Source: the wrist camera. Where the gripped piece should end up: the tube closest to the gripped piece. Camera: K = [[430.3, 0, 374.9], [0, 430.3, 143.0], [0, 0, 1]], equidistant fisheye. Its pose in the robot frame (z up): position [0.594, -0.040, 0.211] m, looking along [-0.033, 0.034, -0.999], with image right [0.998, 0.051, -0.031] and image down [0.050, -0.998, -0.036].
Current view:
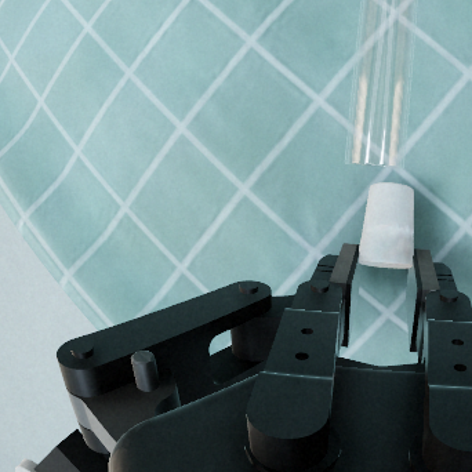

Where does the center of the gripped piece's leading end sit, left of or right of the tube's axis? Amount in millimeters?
Right, 6.8 mm

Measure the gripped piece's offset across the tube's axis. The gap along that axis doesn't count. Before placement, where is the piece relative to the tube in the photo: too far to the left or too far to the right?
It's too far to the right.

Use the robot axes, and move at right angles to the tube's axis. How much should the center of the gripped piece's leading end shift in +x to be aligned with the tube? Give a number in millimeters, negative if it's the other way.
-6.7

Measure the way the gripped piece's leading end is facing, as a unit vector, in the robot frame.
[0.03, 0.94, -0.33]

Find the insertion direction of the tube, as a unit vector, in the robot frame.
[0.04, 1.00, 0.00]

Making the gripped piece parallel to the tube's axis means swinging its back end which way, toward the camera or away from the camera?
Away

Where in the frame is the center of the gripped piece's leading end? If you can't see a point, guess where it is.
[391, 188]

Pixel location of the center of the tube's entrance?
[374, 165]

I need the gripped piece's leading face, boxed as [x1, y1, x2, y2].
[369, 181, 413, 193]

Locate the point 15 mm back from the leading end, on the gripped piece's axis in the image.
[388, 229]

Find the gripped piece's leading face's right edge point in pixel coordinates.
[413, 190]

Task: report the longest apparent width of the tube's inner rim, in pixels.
54 px

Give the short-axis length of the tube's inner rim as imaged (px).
1 px

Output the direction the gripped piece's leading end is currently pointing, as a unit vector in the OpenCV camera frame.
[0.09, -0.93, 0.36]

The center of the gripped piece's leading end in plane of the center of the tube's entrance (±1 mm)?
No

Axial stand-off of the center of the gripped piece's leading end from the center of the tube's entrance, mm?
7.7 mm

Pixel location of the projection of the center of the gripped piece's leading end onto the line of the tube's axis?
[371, 188]

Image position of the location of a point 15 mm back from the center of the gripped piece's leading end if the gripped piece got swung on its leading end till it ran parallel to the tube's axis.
[387, 229]

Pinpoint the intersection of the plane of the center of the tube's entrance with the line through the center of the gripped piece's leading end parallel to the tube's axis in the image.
[393, 167]
